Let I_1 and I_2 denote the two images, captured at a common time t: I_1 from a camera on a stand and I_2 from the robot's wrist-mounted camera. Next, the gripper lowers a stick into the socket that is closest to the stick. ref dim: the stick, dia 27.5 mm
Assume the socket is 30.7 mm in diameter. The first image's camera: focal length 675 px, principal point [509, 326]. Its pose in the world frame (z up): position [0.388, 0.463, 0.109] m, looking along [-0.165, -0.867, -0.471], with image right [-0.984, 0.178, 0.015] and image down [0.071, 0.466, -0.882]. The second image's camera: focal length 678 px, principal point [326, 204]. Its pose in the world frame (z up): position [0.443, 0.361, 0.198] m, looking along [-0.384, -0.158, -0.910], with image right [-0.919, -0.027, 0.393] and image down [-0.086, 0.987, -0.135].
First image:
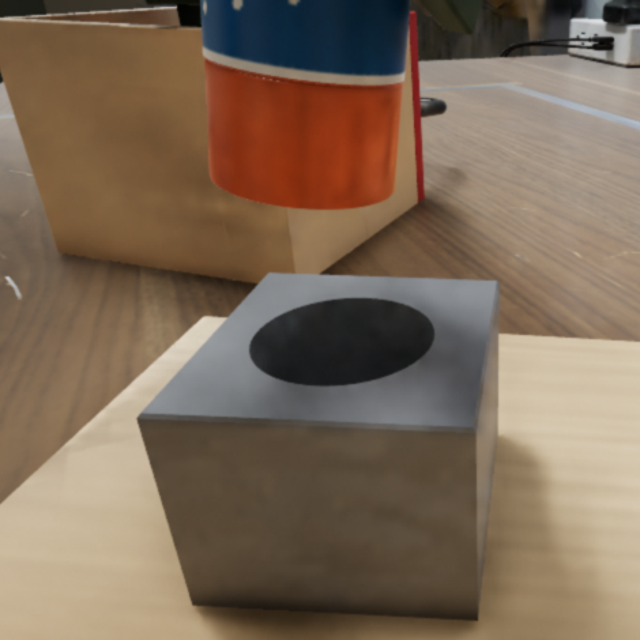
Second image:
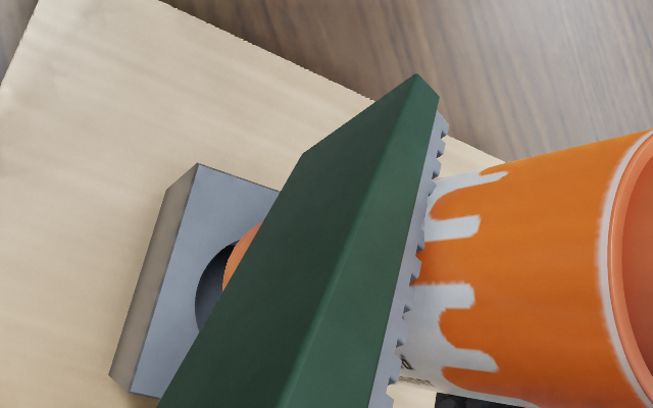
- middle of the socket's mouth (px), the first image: [344, 336]
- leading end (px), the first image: [305, 181]
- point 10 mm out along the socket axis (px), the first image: [338, 283]
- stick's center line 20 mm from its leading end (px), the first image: [308, 43]
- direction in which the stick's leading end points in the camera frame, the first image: [-0.15, 0.88, 0.44]
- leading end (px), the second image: [290, 289]
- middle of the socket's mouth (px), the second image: [263, 304]
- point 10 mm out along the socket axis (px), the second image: [278, 304]
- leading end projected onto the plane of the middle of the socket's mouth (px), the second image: [249, 291]
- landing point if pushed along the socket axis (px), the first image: [324, 330]

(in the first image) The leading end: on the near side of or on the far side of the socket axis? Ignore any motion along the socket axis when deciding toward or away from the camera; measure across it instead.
far side

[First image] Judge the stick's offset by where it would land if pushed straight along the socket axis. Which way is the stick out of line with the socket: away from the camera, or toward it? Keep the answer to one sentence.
It is out of line away from the camera.

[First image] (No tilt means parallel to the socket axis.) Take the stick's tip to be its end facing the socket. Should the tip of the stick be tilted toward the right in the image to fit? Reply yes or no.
yes

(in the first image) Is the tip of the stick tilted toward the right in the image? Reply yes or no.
no

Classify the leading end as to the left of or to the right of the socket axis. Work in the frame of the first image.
left

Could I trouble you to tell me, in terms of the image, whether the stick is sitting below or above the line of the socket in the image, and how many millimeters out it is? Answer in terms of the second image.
Above, 2.9 mm

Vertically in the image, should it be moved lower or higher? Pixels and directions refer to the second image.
Lower

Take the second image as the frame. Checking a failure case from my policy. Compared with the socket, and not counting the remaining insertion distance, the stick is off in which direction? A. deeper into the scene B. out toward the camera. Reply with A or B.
B
